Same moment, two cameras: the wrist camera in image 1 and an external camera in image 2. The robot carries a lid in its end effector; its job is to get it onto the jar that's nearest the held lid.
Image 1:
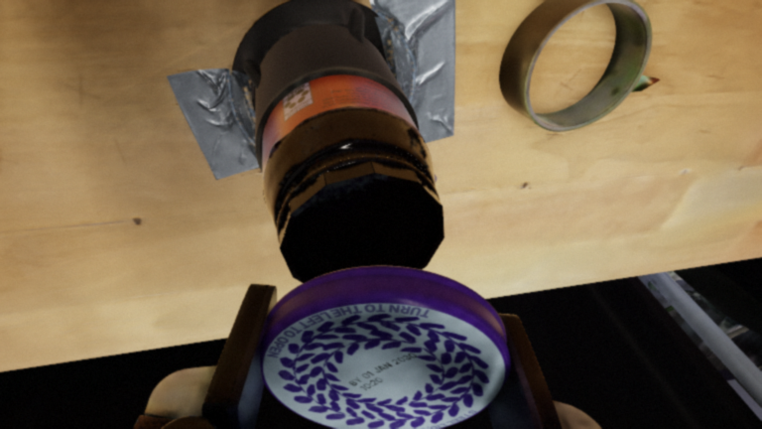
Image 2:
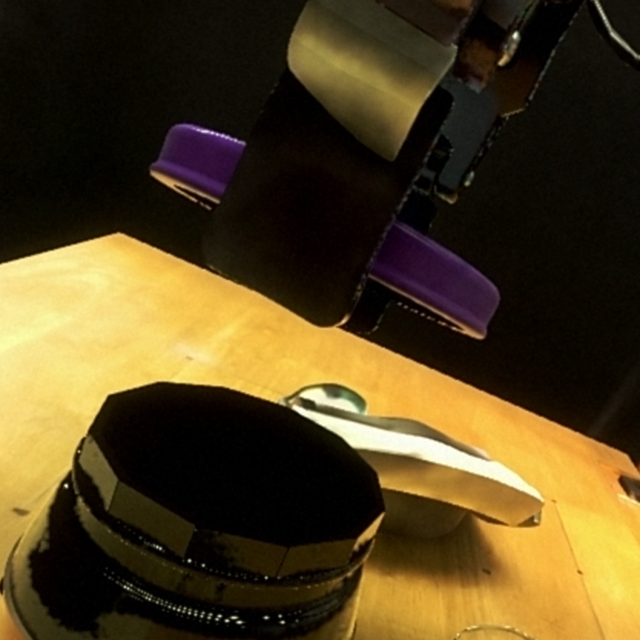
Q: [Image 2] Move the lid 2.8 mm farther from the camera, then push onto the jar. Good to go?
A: Not yet. That move goes the wrong way. Swing the lid's tail end 3 degrees left and 13 degrees closer to the camera, pivoting on its leading end. Shift the lid 2.8 mm closer to the camera. Then slide it straight on.
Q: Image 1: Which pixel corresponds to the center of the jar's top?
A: (365, 243)
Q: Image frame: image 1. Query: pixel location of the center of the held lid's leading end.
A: (383, 349)
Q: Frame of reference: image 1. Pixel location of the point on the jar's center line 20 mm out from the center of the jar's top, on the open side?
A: (377, 286)
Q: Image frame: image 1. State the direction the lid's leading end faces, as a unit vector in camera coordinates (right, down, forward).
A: [0.02, -0.61, 0.79]
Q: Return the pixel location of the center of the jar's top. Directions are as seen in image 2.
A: (251, 453)
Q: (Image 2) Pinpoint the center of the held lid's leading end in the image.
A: (327, 263)
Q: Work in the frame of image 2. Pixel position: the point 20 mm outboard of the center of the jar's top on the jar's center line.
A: (285, 369)
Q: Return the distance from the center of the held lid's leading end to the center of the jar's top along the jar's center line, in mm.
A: 42.1 mm
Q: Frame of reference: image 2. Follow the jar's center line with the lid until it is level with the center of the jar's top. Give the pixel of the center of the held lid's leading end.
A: (254, 447)
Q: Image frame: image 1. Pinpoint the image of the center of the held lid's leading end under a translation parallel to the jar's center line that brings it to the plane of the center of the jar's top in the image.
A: (358, 244)
